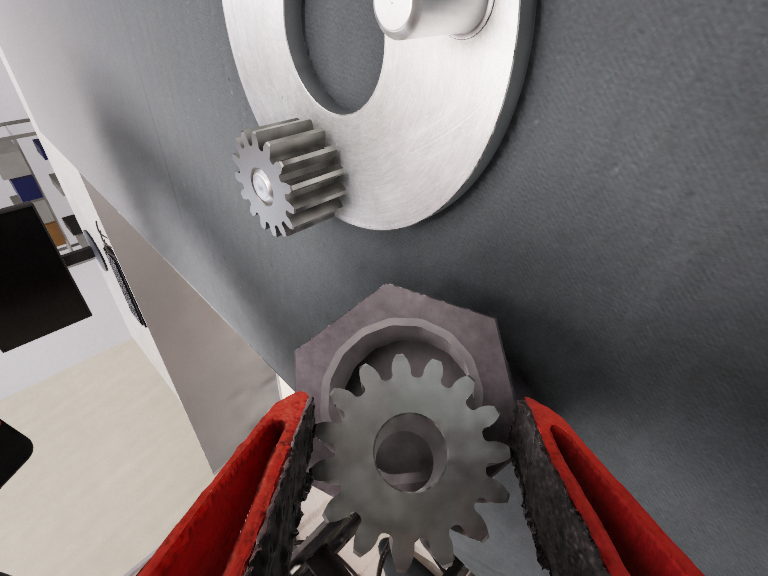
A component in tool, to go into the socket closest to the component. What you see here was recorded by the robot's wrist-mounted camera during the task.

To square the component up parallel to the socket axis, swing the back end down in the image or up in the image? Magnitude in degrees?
Down, 1.0°

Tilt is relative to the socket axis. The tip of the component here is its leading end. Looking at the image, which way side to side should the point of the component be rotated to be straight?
Right

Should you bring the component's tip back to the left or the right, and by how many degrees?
The right, 11.6°

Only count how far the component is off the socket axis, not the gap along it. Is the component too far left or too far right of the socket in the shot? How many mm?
Right, 2.5 mm

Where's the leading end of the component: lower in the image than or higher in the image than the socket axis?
Lower

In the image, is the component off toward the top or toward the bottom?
Bottom
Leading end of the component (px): (404, 461)
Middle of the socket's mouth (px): (398, 394)
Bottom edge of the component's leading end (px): (406, 557)
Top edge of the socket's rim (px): (397, 324)
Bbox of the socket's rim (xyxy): [328, 325, 473, 473]
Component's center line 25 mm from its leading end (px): (410, 451)
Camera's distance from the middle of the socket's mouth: 12.9 cm

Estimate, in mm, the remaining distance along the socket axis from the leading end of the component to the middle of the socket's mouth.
Hard to tell from nearly end-on: about 0 to 12 mm. A side view would settle it.
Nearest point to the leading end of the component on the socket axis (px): (394, 388)
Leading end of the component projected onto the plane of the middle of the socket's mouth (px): (408, 463)
